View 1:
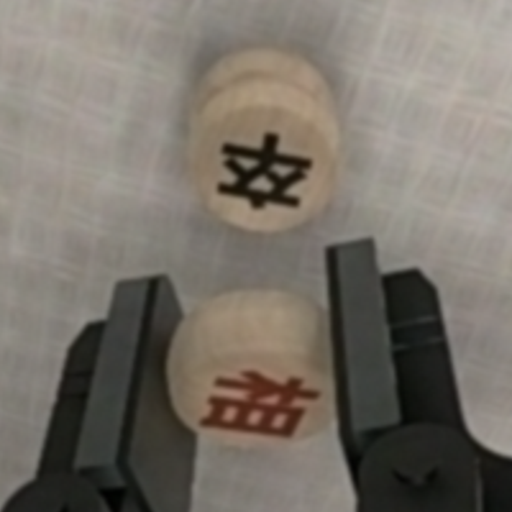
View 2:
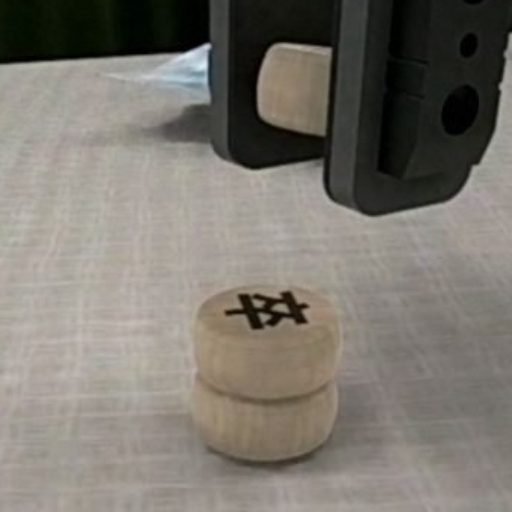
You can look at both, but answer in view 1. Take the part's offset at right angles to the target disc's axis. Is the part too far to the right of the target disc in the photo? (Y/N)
Y
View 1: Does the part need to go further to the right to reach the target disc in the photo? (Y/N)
N
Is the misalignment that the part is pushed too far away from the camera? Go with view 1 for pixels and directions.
Yes
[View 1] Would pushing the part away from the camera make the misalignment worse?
Yes
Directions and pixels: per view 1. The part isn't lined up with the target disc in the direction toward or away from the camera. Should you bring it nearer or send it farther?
Nearer
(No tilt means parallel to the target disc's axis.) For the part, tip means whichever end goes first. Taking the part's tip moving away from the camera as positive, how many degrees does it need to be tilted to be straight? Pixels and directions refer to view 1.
11°
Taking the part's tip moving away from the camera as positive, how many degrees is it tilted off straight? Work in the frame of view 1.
-11°
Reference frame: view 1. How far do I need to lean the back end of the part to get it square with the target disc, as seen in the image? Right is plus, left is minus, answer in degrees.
-5°
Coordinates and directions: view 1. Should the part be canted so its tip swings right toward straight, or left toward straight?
Right
